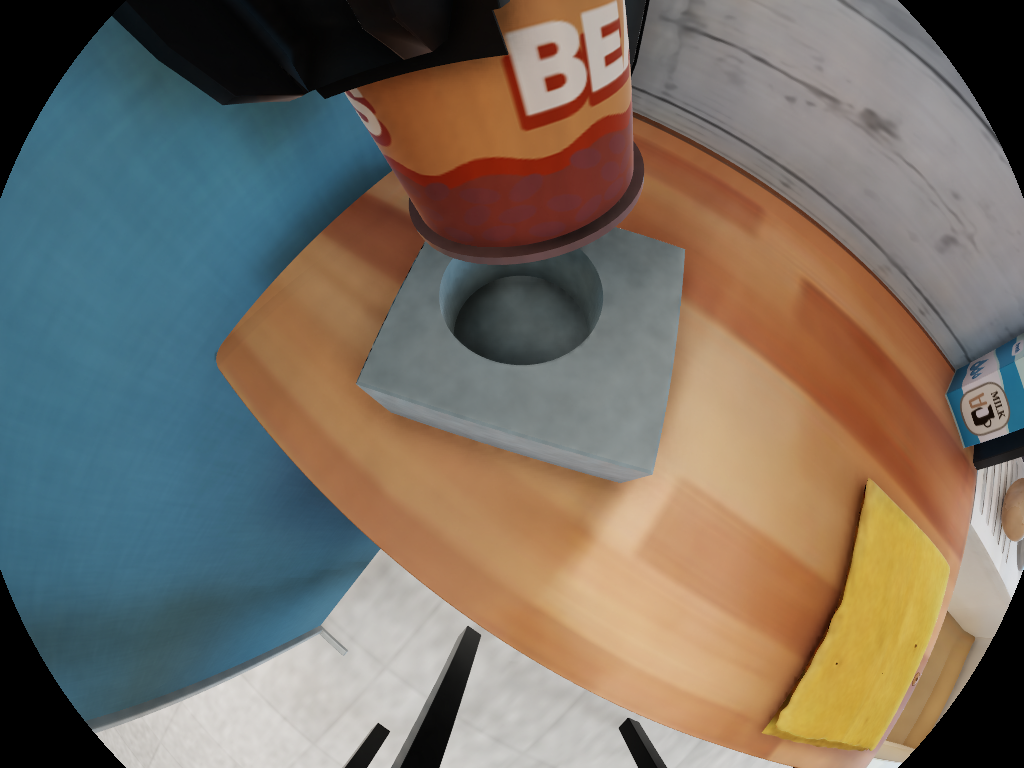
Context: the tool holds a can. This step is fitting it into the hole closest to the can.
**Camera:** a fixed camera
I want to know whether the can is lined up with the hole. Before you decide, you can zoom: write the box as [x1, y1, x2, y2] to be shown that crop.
[190, 0, 750, 560]
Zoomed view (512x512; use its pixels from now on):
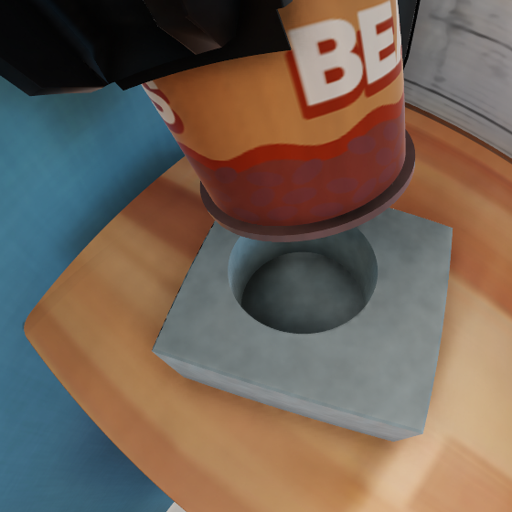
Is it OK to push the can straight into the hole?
Not yet. Swing the can's top 12° right, pivoting on its bottom. Then guide it straight in.
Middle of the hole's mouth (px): (302, 263)
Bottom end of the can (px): (304, 159)
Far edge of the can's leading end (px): (304, 108)
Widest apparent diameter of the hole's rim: 150 px
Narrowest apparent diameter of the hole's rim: 125 px
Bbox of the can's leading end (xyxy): [204, 106, 415, 242]
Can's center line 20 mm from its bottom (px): (279, 76)
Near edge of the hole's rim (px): (301, 333)
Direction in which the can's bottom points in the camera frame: [0.23, 0.34, 0.91]
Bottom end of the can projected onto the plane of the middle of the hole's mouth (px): (303, 262)
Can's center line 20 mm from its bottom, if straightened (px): (304, 75)
